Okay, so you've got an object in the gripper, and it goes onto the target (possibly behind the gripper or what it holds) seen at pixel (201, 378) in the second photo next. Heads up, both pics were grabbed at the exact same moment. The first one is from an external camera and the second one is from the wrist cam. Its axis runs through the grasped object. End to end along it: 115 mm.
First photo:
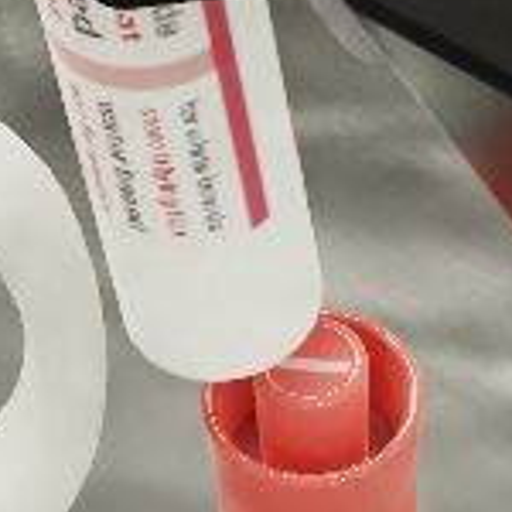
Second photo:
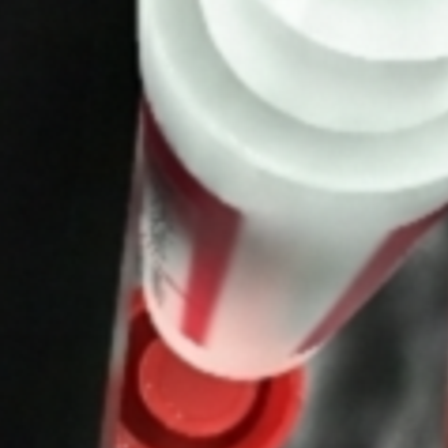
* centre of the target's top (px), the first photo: (310, 360)
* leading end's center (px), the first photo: (223, 301)
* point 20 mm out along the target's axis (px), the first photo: (302, 212)
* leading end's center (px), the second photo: (244, 278)
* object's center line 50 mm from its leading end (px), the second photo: (285, 171)
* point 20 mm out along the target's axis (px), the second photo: (221, 379)
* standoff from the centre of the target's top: 0.13 cm
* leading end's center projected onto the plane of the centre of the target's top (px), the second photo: (243, 279)
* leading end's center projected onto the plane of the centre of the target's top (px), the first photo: (224, 311)
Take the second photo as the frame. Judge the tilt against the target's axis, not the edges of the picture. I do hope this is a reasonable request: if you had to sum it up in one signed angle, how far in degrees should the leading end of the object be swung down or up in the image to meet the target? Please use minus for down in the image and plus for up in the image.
+5°
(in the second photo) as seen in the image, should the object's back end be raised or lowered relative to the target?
it should be lowered.
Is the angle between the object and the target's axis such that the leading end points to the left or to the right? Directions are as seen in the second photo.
right
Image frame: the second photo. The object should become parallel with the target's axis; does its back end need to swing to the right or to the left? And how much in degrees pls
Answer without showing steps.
right, 3°
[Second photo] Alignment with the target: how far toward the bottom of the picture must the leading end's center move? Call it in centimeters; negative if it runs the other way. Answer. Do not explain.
0.83
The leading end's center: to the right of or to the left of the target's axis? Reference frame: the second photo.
right
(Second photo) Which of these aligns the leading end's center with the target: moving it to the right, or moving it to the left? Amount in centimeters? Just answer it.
left, 0.35 cm
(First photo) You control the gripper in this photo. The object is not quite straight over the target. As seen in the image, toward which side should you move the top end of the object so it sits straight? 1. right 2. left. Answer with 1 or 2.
1
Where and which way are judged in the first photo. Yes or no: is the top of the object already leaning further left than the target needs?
yes
